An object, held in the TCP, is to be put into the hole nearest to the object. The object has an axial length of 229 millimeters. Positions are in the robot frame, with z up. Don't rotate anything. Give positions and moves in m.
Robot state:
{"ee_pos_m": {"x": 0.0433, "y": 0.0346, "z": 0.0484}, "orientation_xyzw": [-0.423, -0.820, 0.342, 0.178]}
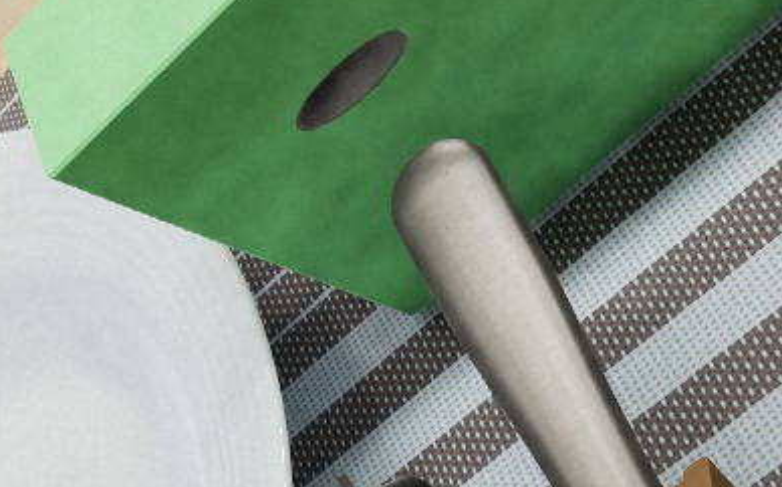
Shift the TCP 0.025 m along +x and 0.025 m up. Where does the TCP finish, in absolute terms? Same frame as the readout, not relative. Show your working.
Now at {"x": 0.0433, "y": 0.0346, "z": 0.0484}
Move by {"x": 0.0250, "y": 0.0000, "z": 0.0250}
x: 0.0433 + 0.0250 = 0.0683
y: 0.0346 + 0.0000 = 0.0346
z: 0.0484 + 0.0250 = 0.0734
So: {"x": 0.0683, "y": 0.0346, "z": 0.0734}
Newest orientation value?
[-0.423, -0.820, 0.342, 0.178]
